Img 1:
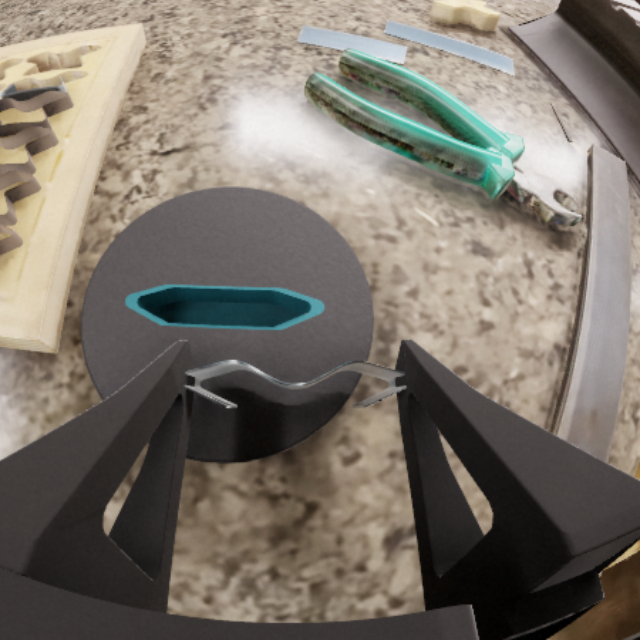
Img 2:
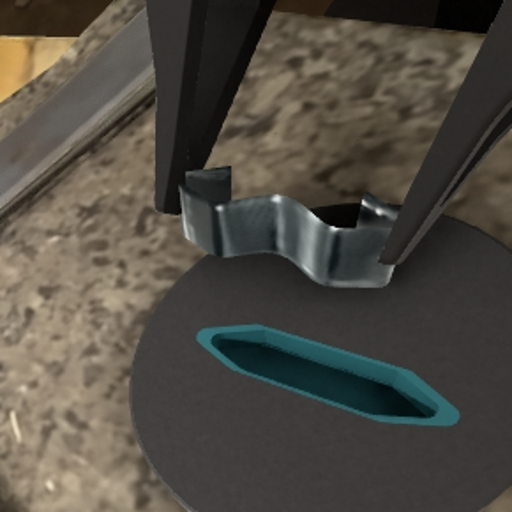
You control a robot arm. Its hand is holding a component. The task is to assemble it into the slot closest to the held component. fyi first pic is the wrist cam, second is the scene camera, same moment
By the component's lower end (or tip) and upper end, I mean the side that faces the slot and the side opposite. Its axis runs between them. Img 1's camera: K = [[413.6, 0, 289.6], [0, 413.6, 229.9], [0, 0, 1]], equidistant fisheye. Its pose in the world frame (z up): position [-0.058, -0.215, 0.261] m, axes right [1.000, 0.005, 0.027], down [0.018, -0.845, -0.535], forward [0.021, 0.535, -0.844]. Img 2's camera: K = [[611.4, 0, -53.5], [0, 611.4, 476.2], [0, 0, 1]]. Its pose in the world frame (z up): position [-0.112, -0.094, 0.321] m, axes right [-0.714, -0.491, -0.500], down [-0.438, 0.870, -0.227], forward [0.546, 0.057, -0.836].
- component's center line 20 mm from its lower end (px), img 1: x=295, y=385
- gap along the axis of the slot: 4 mm
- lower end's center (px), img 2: x=278, y=252
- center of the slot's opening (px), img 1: x=221, y=306
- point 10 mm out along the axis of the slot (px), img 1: x=217, y=295
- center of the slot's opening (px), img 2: x=315, y=370
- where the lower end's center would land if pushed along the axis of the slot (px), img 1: x=294, y=390
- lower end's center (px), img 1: x=294, y=388
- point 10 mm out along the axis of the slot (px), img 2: x=315, y=356
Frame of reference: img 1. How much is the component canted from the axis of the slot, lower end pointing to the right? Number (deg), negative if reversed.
+3
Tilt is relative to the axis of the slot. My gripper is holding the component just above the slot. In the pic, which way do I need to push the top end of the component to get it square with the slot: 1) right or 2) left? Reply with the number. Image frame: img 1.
1
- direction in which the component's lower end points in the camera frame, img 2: [0.40, 0.34, 0.85]
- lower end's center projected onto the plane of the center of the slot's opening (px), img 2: x=278, y=259
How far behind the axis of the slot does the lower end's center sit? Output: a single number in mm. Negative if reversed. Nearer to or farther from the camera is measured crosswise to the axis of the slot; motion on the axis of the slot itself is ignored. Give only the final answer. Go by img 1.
-33
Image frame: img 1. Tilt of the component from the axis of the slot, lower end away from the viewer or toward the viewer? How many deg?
away, 8°
